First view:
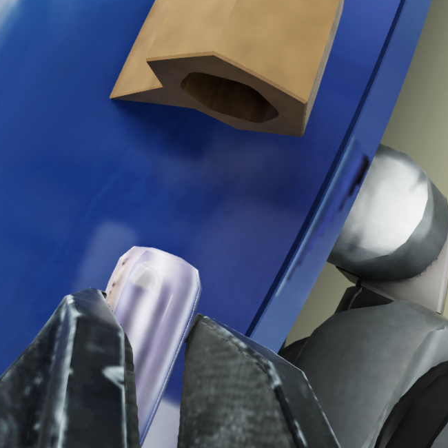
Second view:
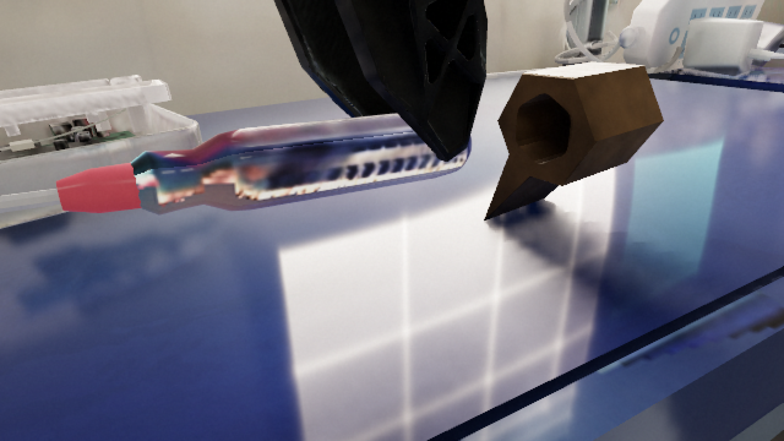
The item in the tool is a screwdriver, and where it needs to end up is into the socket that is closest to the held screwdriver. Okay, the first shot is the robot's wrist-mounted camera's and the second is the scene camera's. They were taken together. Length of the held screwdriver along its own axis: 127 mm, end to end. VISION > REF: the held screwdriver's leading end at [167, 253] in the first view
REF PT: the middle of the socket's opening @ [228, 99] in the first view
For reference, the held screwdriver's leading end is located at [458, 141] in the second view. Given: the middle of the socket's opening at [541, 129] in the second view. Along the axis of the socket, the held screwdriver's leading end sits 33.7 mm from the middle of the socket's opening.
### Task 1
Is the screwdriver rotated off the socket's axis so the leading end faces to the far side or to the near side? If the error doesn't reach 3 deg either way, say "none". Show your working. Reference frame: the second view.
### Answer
Leading end at [458, 141]
50 mm back along its center line: [281, 165]
If it were straight, that would be at [284, 183]
The difference has a component of 1.2 px to the near side
At about 1.51 px/mm, that's 1.2 / 1.51 = 0.8 mm
Its rear end leans asin(0.8 / 50) = 1° that way, so its leading end points to the far side
=> none
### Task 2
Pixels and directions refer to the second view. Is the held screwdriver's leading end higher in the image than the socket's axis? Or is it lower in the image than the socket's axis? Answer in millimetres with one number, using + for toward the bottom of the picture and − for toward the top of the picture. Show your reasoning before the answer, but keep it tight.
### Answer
Leading end at [458, 141], socket at [541, 129]
Gap along the axis ≈ 33.7 mm
Pushed straight in, it lands at [540, 121]
Its miss has a component of 8.5 px toward the top of the picture
Scale that way ≈ 3.26 px/mm
Offset = 8.5 / 3.26 = 2.6 mm
=> -2.6
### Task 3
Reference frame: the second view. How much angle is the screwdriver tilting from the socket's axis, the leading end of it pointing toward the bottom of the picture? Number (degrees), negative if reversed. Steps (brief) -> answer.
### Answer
Leading end at [458, 141]
50 mm back along its center line: [281, 165]
If it were straight, that would be at [284, 183]
The difference has a component of 17.4 px toward the top of the picture
At about 4.71 px/mm, that's 17.4 / 4.71 = 3.7 mm
Its rear end leans asin(3.7 / 50) = 4° that way, so its leading end points toward the bottom of the picture
=> 4
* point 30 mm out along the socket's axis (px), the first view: [175, 235]
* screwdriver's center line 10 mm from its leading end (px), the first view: [149, 302]
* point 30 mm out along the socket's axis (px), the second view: [470, 148]
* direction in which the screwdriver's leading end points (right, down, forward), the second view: [0.83, -0.20, 0.52]
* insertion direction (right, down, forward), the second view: [0.82, -0.27, 0.50]
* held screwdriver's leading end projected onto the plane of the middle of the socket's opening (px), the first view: [229, 94]
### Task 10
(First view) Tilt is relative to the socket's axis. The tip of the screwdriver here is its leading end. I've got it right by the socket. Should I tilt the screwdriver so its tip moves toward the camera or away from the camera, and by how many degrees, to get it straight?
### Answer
Tip toward the camera, 4°
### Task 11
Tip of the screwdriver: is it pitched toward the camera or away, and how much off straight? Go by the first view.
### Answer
Away, 4°
